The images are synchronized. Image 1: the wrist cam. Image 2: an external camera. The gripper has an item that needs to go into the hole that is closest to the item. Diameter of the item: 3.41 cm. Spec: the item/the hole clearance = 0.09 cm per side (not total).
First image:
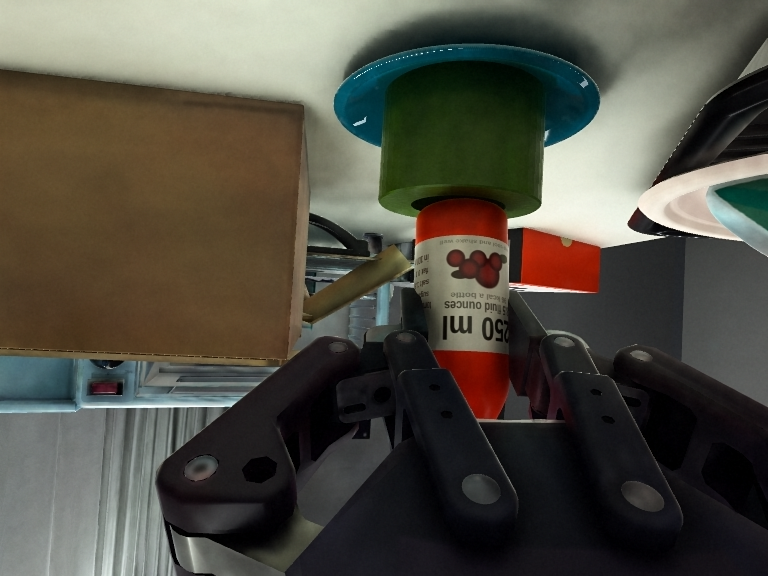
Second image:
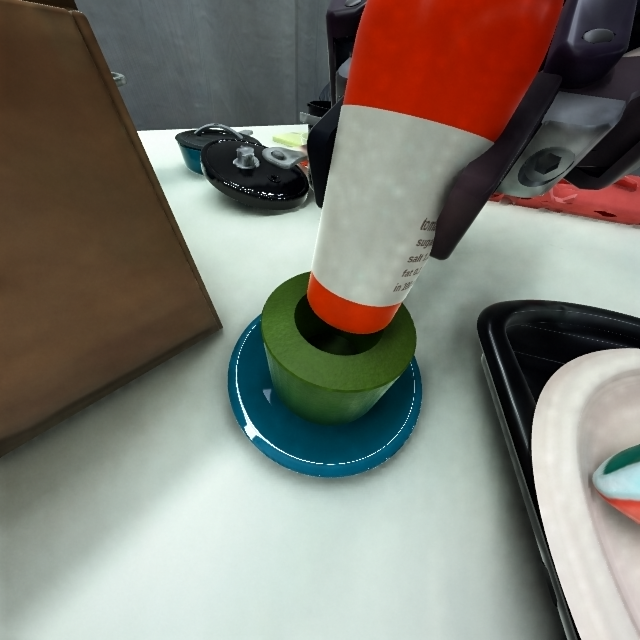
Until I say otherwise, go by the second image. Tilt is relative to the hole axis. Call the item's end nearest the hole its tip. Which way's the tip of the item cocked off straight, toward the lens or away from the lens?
Toward

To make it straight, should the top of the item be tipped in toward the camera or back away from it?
It should be tipped 9 degrees in toward the camera.

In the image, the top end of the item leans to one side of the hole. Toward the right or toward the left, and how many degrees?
Toward the right, 4°

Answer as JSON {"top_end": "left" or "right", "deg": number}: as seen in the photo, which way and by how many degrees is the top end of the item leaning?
{"top_end": "right", "deg": 4}

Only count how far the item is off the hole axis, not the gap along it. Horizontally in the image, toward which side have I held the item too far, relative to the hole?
The right.

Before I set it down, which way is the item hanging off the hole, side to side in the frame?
Right

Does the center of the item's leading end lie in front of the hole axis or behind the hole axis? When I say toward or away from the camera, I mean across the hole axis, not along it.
Behind

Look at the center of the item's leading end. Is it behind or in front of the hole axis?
Behind
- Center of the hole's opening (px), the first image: (457, 206)
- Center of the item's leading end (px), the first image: (461, 212)
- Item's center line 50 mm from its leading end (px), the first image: (460, 345)
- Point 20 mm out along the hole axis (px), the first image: (454, 258)
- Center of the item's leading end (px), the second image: (347, 306)
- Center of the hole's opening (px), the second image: (339, 315)
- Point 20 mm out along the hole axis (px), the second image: (349, 275)
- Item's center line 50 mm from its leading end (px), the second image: (408, 143)
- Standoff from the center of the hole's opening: 2.9 mm
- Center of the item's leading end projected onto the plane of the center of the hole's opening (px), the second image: (346, 311)
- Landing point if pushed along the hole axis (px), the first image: (461, 204)

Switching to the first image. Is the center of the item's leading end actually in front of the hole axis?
Yes
